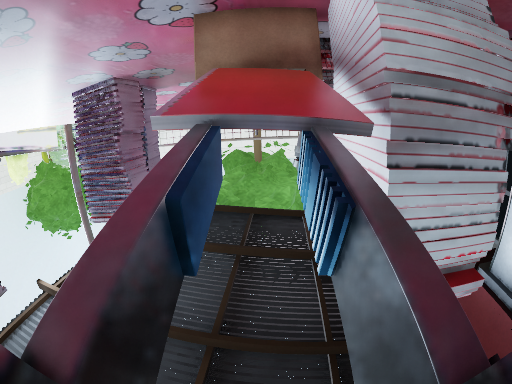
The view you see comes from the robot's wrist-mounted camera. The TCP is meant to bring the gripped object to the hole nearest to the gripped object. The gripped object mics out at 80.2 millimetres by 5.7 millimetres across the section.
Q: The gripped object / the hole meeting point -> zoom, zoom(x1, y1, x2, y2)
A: zoom(180, 0, 370, 190)
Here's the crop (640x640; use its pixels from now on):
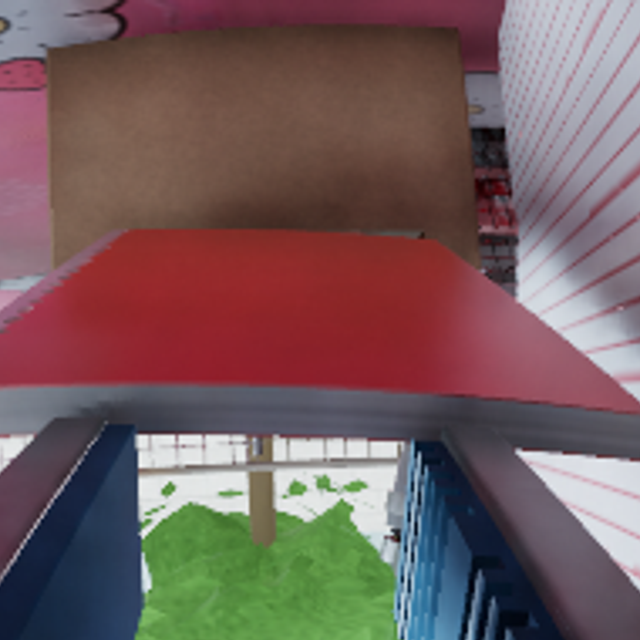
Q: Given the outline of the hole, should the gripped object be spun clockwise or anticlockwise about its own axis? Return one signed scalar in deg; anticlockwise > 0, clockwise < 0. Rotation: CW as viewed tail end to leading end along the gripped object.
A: 5
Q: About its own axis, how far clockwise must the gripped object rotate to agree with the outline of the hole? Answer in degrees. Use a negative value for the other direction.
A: -5
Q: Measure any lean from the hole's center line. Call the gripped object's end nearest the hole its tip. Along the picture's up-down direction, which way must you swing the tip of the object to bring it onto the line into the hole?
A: Downward
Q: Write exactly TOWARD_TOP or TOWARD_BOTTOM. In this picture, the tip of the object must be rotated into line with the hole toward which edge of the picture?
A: TOWARD_BOTTOM
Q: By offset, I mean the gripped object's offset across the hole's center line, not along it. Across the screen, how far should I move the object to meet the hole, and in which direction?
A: 2 mm to the left
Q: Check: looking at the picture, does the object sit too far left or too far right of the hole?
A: Too far right
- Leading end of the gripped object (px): (273, 240)
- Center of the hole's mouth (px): (267, 250)
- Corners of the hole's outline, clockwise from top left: (108, 246), (423, 231), (425, 264), (110, 279)
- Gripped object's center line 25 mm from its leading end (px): (274, 255)
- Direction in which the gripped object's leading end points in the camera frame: [0.01, -0.59, 0.81]
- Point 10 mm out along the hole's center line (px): (267, 242)
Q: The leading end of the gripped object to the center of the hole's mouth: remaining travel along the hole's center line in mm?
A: Unclear when looking along the axis: probably 5 to 28 mm. A side view would help.
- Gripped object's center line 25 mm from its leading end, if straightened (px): (274, 217)
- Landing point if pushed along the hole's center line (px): (273, 252)
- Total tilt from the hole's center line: 20 degrees
